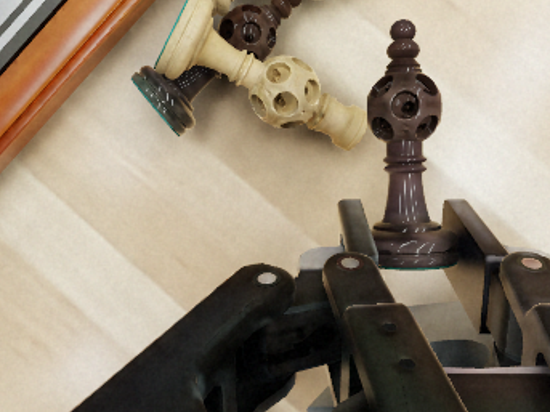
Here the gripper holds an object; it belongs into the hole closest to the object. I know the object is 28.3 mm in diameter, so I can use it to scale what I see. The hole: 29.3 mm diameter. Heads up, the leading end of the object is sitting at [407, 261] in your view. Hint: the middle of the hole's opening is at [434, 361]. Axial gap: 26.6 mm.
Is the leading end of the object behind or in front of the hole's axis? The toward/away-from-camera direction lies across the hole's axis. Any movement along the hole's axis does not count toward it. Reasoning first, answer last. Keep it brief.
Leading end at [407, 261], hole at [434, 361]
Gap along the axis ≈ 26.6 mm
Pushed straight in, it lands at [434, 353]
Its miss has a component of 7.7 px away from the viewer
Scale that way ≈ 1.42 px/mm
Offset = 7.7 / 1.42 = 5.4 mm
Answer: behind

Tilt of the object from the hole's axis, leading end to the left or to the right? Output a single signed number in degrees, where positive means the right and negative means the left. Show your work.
Leading end at [407, 261]
50 mm back along its center line: [401, 86]
If it were straight, that would be at [357, 93]
The difference has a component of 43.8 px to the right
At about 3.55 px/mm, that's 43.8 / 3.55 = 12.3 mm
Its rear end leans asin(12.3 / 50) = 14° that way, so its leading end points to the left
Answer: -14

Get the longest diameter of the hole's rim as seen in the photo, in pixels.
111 px

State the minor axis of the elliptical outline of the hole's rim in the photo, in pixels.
43 px

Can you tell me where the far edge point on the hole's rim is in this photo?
[428, 342]

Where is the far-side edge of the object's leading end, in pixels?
[404, 253]

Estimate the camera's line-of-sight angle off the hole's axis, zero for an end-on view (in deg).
69 deg

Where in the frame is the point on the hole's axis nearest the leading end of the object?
[406, 266]

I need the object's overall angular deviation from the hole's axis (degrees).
14 deg
